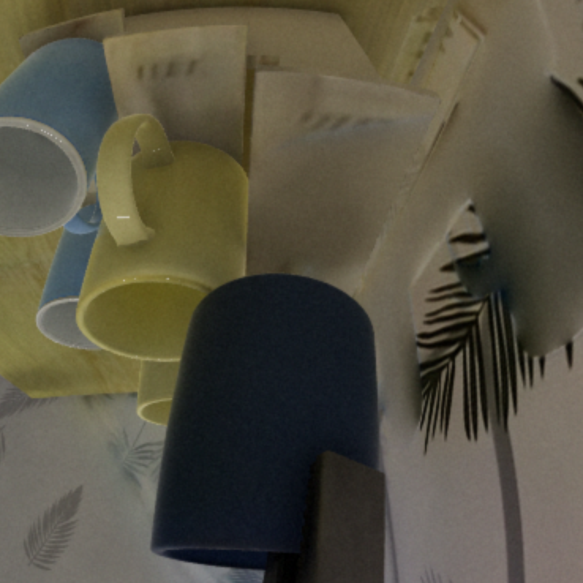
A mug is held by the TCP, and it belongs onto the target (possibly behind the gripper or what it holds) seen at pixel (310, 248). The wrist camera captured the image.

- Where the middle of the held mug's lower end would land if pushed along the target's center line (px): [281, 248]
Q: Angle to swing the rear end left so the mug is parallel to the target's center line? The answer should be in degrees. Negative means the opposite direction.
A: -4
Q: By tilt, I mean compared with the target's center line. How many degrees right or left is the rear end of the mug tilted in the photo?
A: 4° left.
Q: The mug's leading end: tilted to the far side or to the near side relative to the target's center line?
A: Far side
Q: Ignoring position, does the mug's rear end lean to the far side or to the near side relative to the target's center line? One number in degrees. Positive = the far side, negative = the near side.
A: -9
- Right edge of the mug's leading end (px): [371, 338]
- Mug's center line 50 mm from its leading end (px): [272, 440]
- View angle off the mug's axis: 52 deg
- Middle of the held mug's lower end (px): [281, 335]
